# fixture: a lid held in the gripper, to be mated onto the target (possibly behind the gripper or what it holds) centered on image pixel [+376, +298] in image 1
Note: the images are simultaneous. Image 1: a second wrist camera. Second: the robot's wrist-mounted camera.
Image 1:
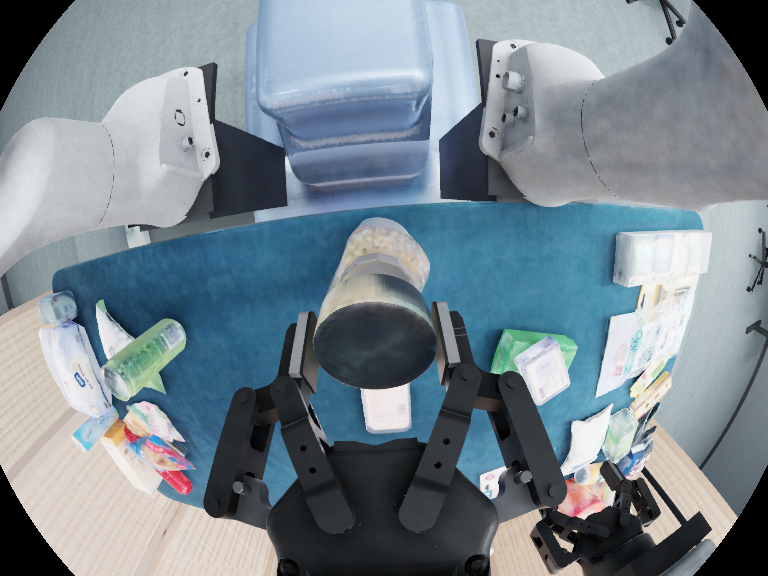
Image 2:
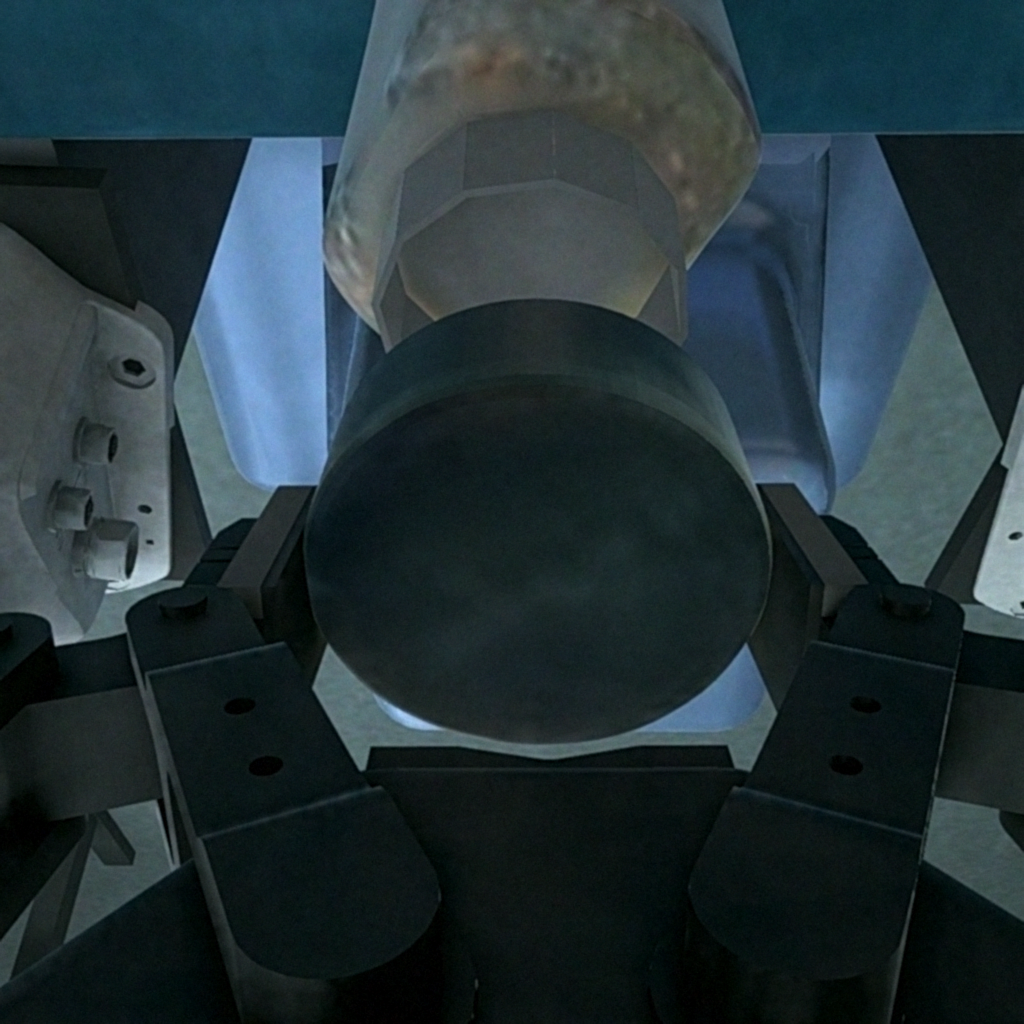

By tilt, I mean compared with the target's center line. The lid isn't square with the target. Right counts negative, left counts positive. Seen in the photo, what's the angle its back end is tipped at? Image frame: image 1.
-1.6°
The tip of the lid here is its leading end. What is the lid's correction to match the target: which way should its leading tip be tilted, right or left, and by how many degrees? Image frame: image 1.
Right, 1.6 degrees
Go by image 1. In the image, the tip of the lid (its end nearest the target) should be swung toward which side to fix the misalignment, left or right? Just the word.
right
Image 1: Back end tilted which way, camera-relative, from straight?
Away from the camera.
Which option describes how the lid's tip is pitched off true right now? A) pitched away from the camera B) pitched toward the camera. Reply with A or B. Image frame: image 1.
B
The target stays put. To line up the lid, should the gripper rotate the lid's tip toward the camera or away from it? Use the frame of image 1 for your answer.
Rotate the tip 14.3° away from the camera.
